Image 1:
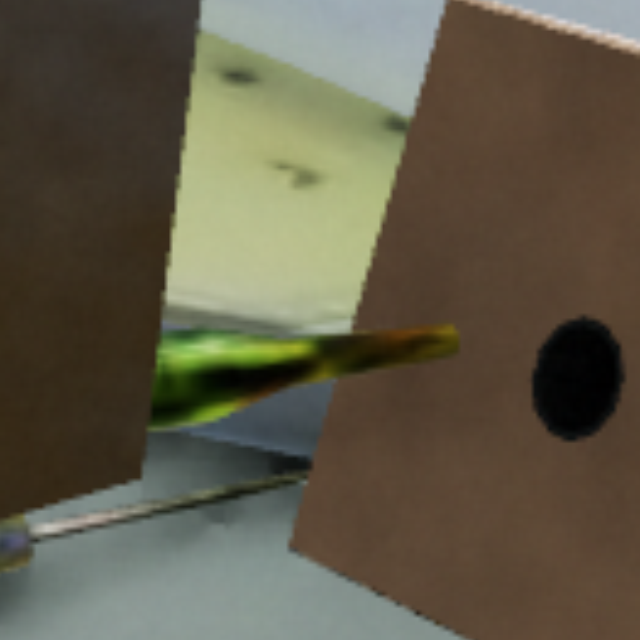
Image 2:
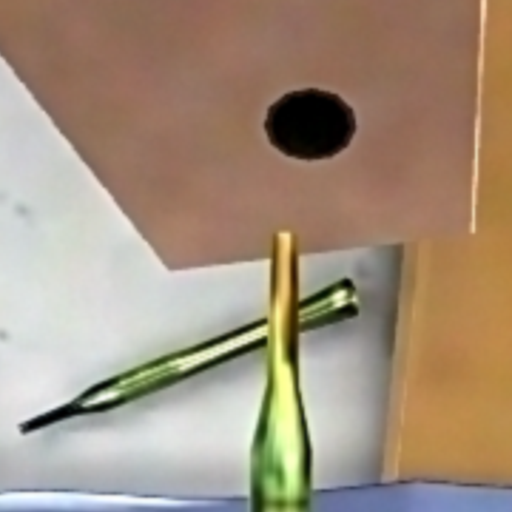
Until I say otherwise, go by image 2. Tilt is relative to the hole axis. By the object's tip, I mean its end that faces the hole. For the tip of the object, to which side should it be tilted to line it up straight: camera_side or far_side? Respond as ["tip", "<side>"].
["tip", "far_side"]
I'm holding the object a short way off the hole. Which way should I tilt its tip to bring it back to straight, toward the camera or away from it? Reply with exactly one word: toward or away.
away
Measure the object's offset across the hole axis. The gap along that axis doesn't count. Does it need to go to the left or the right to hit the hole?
right
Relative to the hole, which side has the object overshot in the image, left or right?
Left
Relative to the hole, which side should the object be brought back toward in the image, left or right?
Right
